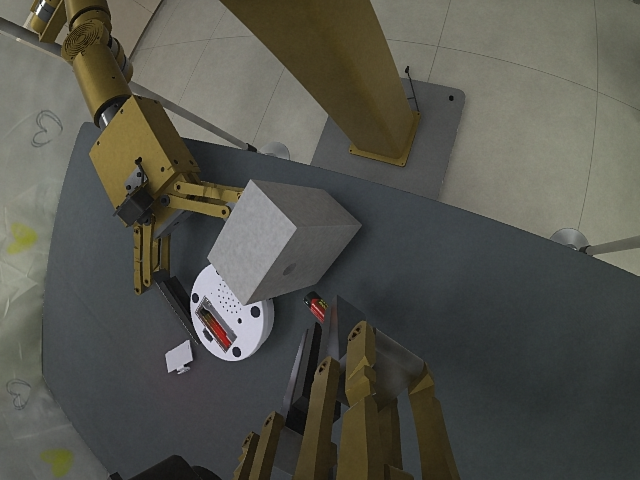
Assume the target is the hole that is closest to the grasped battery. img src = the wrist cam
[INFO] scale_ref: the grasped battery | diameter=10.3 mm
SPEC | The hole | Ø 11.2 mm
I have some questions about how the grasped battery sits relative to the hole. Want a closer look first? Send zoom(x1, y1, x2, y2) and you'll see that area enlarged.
zoom(260, 240, 360, 340)
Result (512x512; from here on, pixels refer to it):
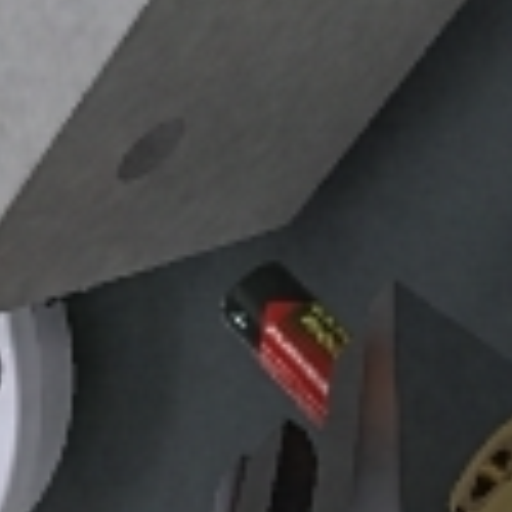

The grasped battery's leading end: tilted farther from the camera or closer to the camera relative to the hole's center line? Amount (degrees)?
10° farther

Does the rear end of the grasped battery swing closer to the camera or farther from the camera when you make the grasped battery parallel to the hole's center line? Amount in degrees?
10° farther

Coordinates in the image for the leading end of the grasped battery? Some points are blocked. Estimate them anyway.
x=247, y=284

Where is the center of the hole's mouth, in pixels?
x=151, y=150

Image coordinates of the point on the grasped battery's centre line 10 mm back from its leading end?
x=298, y=340

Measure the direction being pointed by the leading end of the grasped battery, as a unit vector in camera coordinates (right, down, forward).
[-0.63, -0.59, 0.50]

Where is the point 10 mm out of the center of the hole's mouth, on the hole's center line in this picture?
x=202, y=207

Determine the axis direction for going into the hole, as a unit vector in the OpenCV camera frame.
[-0.66, -0.67, 0.36]

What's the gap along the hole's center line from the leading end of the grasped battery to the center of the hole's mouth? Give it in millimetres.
20 mm

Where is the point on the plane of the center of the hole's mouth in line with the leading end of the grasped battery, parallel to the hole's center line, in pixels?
x=145, y=170

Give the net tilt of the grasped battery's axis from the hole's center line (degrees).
10
